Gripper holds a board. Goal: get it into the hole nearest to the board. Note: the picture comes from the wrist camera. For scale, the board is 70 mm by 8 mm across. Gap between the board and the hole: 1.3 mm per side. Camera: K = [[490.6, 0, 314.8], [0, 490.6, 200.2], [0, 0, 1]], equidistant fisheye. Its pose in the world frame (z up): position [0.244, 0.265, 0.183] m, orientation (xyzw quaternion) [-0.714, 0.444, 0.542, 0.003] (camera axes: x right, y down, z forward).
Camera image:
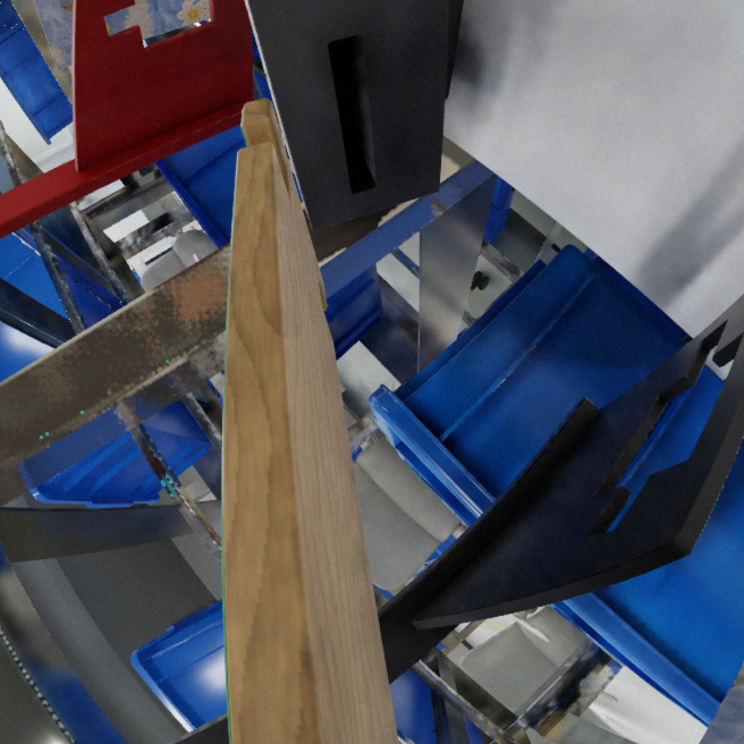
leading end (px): [287, 204]
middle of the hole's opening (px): [356, 125]
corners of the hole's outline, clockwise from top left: [327, 42], [361, 33], [376, 187], [351, 194]
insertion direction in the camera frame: [-0.25, -0.75, 0.61]
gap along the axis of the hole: 26 mm
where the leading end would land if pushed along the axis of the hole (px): [270, 145]

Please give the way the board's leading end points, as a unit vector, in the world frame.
[-0.28, 0.80, -0.53]

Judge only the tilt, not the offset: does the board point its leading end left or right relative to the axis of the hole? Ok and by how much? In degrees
4 degrees right

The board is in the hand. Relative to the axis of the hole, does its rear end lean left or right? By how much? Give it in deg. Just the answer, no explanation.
4 degrees left

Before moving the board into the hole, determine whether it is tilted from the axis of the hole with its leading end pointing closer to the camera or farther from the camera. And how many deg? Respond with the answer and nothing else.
18 degrees farther

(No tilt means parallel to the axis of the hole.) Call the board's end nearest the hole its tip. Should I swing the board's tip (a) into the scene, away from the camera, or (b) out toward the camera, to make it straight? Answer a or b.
b

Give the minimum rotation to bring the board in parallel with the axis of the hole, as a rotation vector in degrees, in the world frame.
[9, -7, -15]

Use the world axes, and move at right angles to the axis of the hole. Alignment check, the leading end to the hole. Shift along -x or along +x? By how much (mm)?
2 mm +x

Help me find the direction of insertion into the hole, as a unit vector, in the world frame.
[0.00, 0.91, -0.41]

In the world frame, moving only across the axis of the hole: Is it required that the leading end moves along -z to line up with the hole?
yes
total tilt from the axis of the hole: 19 degrees
